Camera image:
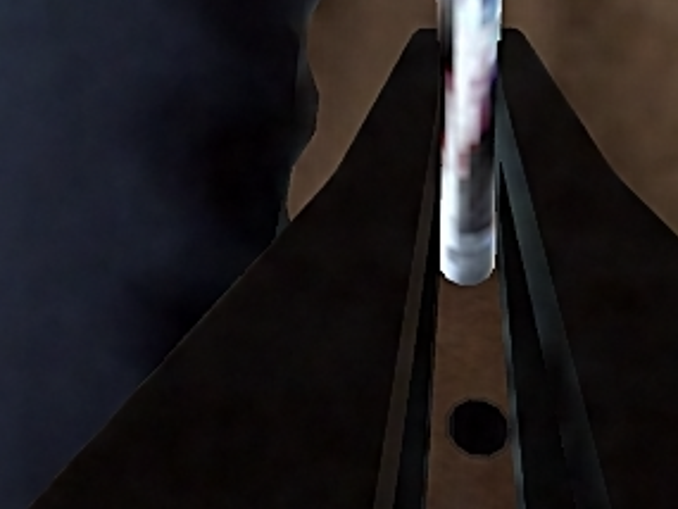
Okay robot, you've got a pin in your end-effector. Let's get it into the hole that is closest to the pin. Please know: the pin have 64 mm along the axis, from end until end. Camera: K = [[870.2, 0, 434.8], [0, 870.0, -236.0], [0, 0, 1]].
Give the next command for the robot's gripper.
Tilt the pin's rear end 2.8° right and 12.0° away from the camera, pivoting on its leading end. Shift the pin 3.3 mm right and 1.6 mm toward the camera. Then slide it straight in.
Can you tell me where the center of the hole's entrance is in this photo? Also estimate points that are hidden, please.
x=478, y=427
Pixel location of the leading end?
x=466, y=265
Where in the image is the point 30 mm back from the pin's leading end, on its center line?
x=467, y=83
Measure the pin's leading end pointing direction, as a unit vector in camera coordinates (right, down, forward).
[0.01, 0.93, 0.36]
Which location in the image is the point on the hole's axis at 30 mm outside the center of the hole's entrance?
x=495, y=227
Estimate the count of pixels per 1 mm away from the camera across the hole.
6.8
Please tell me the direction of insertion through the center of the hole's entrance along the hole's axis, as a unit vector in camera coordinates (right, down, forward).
[-0.07, 0.98, 0.17]
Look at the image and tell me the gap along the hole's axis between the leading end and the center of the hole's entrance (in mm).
22.7 mm
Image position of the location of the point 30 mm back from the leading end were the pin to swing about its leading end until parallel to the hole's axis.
x=483, y=54
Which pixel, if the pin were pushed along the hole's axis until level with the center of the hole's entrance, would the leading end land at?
x=454, y=412
